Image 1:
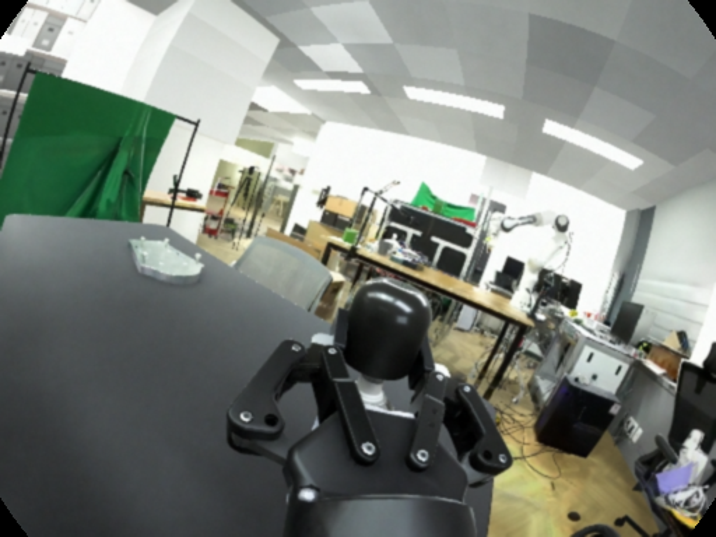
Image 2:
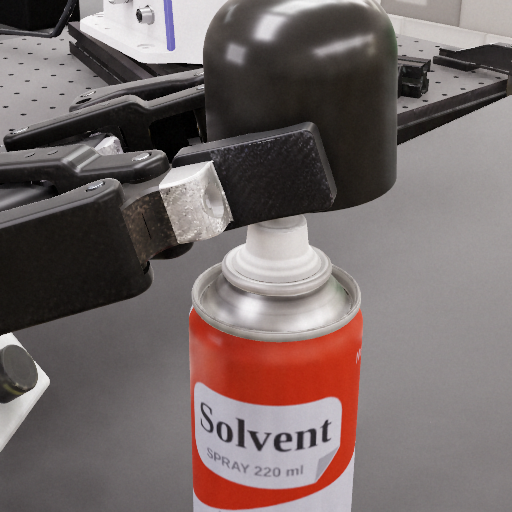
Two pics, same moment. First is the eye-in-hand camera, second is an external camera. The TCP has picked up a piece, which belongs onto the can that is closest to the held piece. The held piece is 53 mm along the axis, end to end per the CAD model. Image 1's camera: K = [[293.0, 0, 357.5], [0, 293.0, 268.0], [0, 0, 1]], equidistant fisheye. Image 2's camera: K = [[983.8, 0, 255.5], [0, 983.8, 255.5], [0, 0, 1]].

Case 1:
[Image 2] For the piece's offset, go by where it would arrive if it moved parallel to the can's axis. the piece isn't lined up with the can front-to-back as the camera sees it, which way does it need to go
forward, toward the camera
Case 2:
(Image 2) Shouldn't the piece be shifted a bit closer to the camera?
Yes
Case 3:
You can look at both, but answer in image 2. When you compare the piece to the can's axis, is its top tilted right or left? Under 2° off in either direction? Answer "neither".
Left
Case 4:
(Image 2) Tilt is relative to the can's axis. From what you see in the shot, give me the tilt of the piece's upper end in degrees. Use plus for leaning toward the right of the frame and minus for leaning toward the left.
-3°
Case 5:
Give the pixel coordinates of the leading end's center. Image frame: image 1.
(373, 356)
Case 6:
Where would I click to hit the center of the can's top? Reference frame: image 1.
(372, 376)
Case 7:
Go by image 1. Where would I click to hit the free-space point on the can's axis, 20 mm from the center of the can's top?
(383, 351)
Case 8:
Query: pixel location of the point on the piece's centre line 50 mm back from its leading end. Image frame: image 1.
(400, 289)
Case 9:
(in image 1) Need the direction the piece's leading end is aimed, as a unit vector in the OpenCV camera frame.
[-0.32, 0.92, 0.22]
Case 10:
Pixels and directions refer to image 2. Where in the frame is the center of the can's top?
(277, 218)
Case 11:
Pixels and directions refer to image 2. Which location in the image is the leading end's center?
(302, 176)
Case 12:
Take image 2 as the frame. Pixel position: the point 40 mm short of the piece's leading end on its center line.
(299, 35)
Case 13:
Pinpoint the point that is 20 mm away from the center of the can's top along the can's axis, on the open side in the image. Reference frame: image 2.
(279, 152)
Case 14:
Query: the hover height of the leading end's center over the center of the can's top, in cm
1.2 cm
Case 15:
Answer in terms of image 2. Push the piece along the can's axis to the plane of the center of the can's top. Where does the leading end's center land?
(301, 215)
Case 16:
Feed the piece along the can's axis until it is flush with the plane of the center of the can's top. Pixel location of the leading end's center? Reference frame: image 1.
(367, 370)
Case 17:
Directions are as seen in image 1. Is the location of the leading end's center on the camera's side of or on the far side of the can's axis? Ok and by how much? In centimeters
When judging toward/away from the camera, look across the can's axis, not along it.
Far side, 0.5 cm
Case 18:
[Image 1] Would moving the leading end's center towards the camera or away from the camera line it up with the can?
Towards
